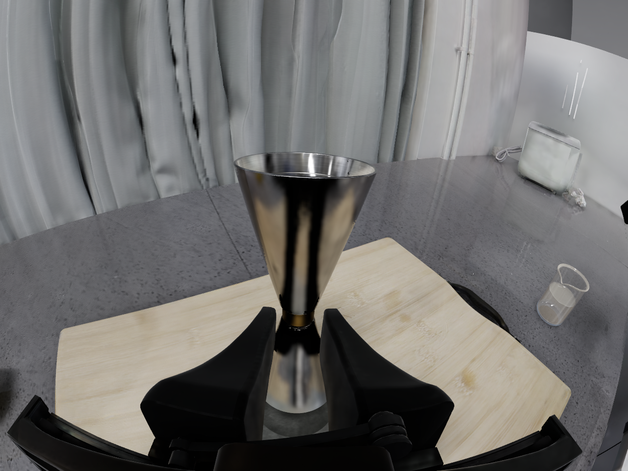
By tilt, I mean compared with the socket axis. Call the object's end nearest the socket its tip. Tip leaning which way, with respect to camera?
Toward the camera.
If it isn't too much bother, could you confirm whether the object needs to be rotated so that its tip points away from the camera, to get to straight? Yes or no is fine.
Yes
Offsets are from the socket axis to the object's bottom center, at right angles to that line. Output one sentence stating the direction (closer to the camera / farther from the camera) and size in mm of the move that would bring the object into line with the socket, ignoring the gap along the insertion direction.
Move it 10.0 mm closer to the camera.
